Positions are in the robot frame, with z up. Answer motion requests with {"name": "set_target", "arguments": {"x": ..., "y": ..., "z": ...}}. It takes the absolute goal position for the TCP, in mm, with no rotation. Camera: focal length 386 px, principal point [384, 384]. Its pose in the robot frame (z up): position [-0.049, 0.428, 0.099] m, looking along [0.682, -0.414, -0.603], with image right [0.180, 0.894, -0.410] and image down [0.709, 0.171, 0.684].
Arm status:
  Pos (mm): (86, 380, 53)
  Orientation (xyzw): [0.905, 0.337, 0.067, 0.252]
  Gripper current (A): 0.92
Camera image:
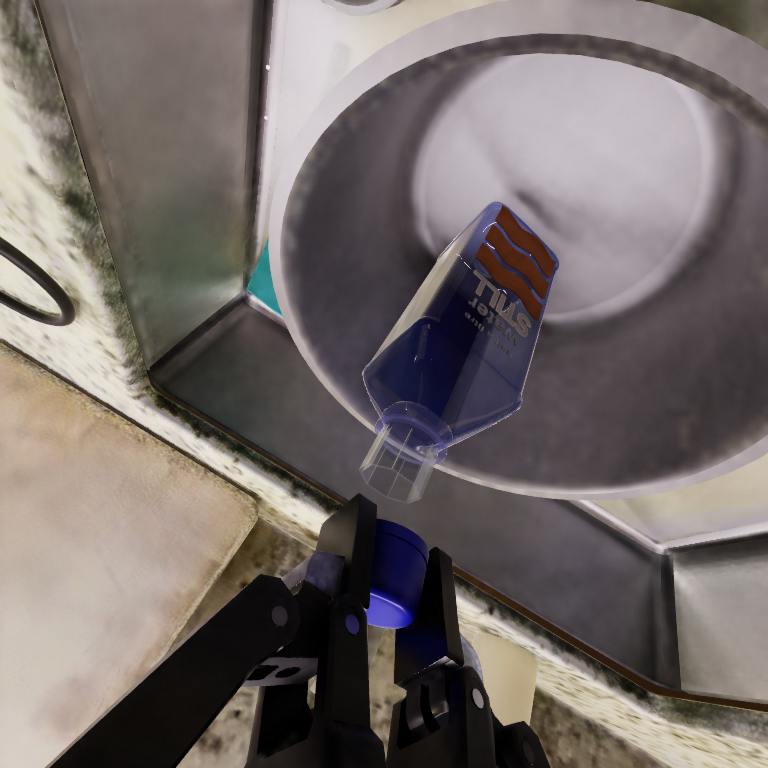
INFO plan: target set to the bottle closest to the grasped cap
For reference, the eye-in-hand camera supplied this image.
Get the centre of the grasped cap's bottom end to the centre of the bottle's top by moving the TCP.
{"name": "set_target", "arguments": {"x": 80, "y": 374, "z": 33}}
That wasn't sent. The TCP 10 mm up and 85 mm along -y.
{"name": "set_target", "arguments": {"x": 86, "y": 295, "z": 63}}
